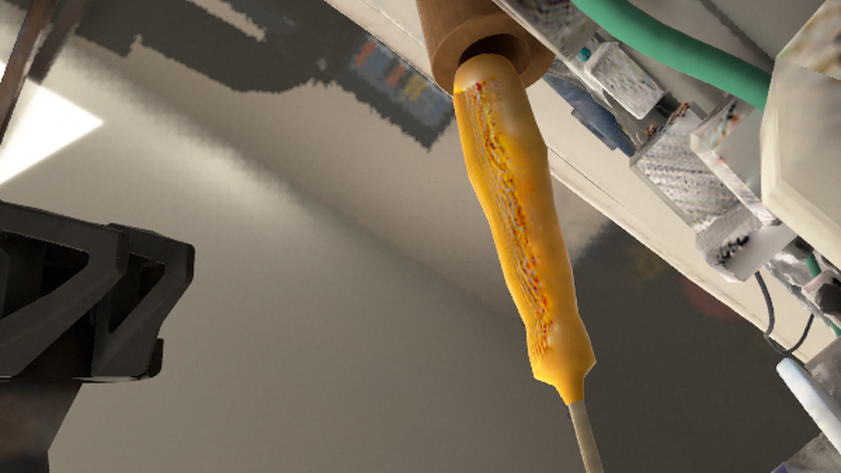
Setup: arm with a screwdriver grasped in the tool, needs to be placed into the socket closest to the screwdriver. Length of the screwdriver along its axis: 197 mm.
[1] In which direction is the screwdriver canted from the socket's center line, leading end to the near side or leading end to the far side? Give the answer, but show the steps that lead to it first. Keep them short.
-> If it were straight, the screwdriver would be seen about 52° from end-on
It's seen about 48° from end-on
Its rear end leans 52 - 48 = 4° to the near side, so its leading end points to the far side
Final answer: far side

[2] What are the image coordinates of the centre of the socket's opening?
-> [495, 61]

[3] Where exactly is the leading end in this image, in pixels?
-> [482, 68]

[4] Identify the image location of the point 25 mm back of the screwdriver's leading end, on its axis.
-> [500, 135]

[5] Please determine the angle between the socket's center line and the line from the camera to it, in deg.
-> 52

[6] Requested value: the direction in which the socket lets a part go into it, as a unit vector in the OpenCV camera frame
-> [-0.24, -0.90, 0.36]

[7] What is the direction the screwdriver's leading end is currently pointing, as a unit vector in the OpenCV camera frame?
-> [-0.23, -0.87, 0.43]

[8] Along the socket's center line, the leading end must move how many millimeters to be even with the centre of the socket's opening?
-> 1.6 mm

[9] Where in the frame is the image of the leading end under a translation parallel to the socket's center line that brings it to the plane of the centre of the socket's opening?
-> [481, 64]

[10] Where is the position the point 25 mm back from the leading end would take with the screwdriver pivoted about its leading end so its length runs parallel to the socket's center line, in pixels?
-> [501, 139]

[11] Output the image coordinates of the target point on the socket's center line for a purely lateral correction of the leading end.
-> [496, 65]
